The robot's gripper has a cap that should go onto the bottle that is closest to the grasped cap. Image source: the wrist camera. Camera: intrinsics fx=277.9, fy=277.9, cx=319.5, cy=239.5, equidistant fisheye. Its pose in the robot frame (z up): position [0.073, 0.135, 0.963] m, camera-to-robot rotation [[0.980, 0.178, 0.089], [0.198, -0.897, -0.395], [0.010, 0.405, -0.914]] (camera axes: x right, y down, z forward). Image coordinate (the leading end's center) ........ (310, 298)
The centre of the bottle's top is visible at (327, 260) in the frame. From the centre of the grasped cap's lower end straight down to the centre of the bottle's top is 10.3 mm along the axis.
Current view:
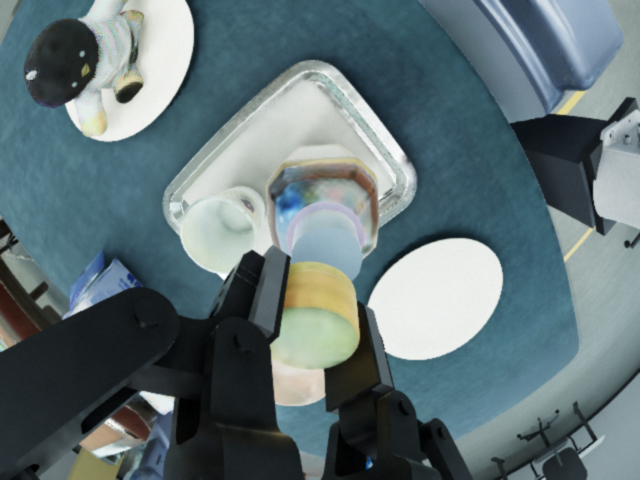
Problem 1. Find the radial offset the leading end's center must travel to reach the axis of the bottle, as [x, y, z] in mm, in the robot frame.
[4.1, 10.6, 0.0]
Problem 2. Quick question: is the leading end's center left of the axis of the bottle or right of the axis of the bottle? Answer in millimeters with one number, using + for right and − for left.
-6.2
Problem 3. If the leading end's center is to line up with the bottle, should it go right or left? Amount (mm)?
6.2 mm right
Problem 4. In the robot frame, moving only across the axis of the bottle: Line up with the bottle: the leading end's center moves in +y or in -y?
+y
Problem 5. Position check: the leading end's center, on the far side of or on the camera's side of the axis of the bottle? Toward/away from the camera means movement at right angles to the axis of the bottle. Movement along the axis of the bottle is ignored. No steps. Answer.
far side
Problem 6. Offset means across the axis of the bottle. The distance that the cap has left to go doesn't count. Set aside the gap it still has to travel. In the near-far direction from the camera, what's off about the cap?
It's too far from the camera.
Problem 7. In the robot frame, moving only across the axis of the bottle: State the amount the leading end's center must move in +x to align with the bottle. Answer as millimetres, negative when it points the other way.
4.1
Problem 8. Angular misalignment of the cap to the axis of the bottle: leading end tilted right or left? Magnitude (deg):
2 degrees right
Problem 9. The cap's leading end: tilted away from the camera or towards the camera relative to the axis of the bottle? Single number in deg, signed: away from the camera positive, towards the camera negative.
-6
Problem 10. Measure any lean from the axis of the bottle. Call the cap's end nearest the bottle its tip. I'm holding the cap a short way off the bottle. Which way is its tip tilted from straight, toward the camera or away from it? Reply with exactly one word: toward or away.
toward
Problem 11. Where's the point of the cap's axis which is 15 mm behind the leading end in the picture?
(308, 329)
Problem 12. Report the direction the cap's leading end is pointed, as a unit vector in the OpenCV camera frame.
[0.02, -0.50, 0.86]
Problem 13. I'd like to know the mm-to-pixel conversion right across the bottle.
2.7
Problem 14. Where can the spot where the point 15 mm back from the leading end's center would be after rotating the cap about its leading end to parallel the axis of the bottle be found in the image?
(309, 325)
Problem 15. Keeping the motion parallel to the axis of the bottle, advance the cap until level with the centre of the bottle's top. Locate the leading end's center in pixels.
(310, 282)
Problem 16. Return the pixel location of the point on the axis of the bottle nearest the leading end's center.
(327, 275)
